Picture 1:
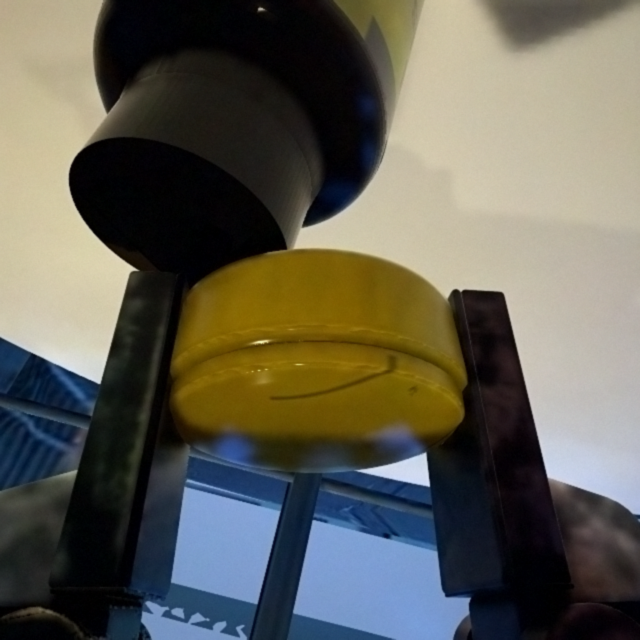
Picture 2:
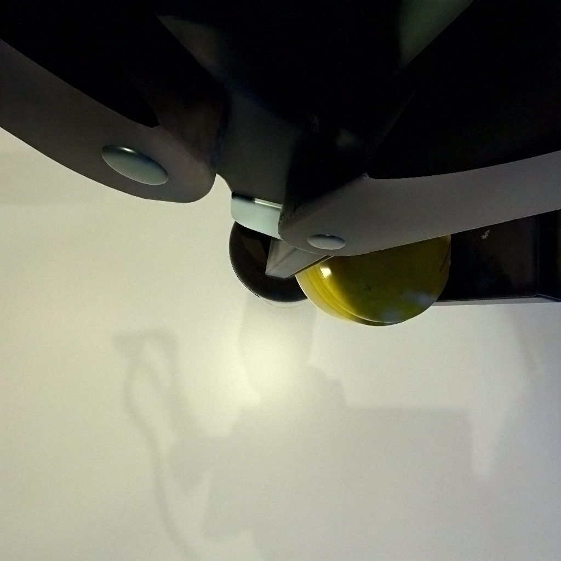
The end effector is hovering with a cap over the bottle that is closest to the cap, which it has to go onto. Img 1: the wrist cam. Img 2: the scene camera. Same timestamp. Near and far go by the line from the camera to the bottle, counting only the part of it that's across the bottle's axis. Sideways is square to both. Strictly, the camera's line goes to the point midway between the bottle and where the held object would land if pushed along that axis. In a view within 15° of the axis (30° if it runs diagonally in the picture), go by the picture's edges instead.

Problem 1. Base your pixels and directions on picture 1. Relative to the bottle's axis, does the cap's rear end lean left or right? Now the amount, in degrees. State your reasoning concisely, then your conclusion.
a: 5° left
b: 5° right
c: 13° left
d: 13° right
Leading end at (315, 336)
10 mm back along its center line: (315, 398)
If it were straight, that would be at (298, 397)
The difference has a component of 15.7 px right
At about 7.12 px/mm, that's 15.7 / 7.12 = 2.2 mm
Its rear end leans asin(2.2 / 10) = 13° that way, so its leading end points left
Answer: d
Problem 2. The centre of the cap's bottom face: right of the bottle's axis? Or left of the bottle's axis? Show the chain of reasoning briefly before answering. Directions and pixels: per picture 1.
Leading end at (315, 336), bottle at (180, 233)
Gap along the axis ≈ 5.8 mm
Pushed straight on, it lands at (324, 304)
Its miss has a component of 159.3 px right
Scale that way ≈ 6.83 px/mm
Offset = 159.3 / 6.83 = 23.3 mm
Answer: Right
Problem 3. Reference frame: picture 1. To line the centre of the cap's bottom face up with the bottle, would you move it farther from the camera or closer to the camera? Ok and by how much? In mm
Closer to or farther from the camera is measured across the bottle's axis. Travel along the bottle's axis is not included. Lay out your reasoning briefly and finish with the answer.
Picture 1: leading end at (315, 336), bottle at (180, 233)
Picture 2: leading end at (355, 254), bottle at (287, 221)
Let g be the gap along the axis, d the offset away from picture 1's camera, and s the offset to the right in picture 1
s ≈ 23.3 mm
In picture 1 it looks 4.2 mm out along the axis: 0.83 g + 0.55 d - 0.11 s = 4.2
In picture 2 it looks -8.5 mm out along the axis: 0.36 g - 0.88 d - 0.32 s = -8.5
Solving: g = 5.8 mm, d = 3.6 mm
Answer: 3.6 mm closer
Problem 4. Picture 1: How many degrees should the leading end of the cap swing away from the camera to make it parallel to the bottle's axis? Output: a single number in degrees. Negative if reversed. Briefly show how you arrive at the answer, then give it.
Leading end at (315, 336)
10 mm back along its center line: (315, 398)
If it were straight, that would be at (298, 397)
The difference has a component of 2.4 px closer to the camera
At about 3.05 px/mm, that's 2.4 / 3.05 = 0.8 mm
Its rear end leans asin(0.8 / 10) = 5° that way, so its leading end points farther from the camera
Answer: -5
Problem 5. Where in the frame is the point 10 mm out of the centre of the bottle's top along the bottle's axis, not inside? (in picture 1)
(152, 289)
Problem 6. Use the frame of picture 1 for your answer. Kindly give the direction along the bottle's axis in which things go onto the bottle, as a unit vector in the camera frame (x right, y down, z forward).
[0.23, -0.83, 0.52]
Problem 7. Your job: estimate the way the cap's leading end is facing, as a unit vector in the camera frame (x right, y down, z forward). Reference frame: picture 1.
[0.00, -0.85, 0.53]
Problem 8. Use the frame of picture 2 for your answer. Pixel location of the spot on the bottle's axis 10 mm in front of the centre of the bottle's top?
(287, 208)
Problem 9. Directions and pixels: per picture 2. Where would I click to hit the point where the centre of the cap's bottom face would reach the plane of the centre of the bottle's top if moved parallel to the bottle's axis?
(350, 258)
